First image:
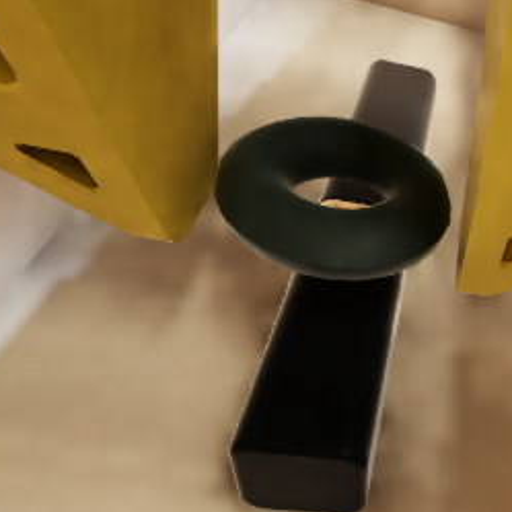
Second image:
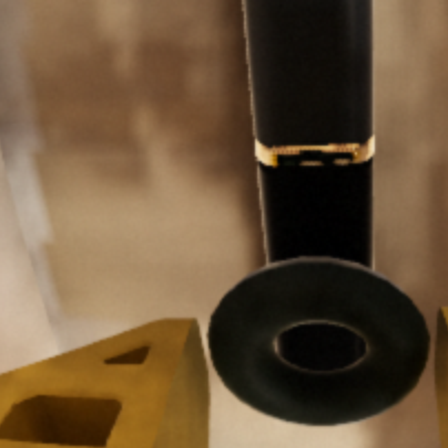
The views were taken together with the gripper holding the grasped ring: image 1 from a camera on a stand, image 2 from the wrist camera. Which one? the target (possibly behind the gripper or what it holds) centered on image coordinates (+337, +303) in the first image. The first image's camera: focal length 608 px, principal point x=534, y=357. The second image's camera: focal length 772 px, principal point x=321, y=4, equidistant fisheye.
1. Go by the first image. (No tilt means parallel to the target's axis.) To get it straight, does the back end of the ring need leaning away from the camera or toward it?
Toward the camera

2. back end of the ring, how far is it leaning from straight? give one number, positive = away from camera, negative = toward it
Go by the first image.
+2°

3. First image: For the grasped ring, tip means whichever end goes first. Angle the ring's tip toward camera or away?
away

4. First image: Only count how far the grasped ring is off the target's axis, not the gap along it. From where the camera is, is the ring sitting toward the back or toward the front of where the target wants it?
back

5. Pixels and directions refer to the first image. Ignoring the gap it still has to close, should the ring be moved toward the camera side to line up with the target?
Yes

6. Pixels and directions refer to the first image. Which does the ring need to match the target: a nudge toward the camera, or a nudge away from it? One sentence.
It needs a nudge toward the camera.
